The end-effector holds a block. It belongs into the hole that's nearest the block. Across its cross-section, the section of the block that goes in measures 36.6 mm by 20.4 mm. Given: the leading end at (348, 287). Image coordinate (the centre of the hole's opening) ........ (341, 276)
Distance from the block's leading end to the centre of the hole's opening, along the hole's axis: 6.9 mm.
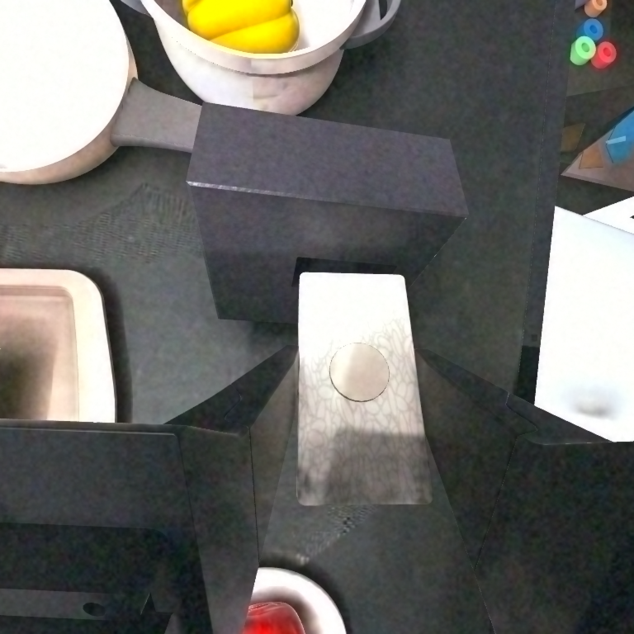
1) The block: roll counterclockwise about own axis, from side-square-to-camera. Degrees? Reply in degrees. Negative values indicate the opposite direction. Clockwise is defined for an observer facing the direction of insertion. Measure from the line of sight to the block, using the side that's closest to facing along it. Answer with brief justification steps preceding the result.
Across its leading end, its midline runs from (299, 285) to (396, 288)
Square to the camera, that would run from (300, 290) to (397, 284)
So it's rolled about 10° clockwise
=> -10

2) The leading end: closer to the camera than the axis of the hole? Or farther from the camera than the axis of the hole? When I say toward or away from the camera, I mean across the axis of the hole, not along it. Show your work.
Leading end at (348, 287), hole at (341, 276)
Gap along the axis ≈ 6.9 mm
Pushed straight in, it lands at (347, 271)
Its miss has a component of 5.1 px closer to the camera
Scale that way ≈ 1.4 px/mm
Offset = 5.1 / 1.4 = 3.6 mm
=> closer

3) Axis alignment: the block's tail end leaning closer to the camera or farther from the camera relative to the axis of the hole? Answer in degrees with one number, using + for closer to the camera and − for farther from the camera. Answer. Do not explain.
0

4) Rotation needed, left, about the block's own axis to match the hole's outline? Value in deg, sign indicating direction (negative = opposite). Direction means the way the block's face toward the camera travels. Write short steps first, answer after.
Across its leading end, its midline runs from (299, 285) to (396, 288)
Matched to the hole, that would run from (299, 283) to (394, 290)
So it's rolled about 5° left
=> -5
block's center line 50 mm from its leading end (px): (355, 427)
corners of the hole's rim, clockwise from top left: (297, 256), (397, 265), (378, 293), (291, 287)
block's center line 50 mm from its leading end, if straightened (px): (356, 427)
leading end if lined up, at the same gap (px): (342, 292)
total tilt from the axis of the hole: 0 degrees
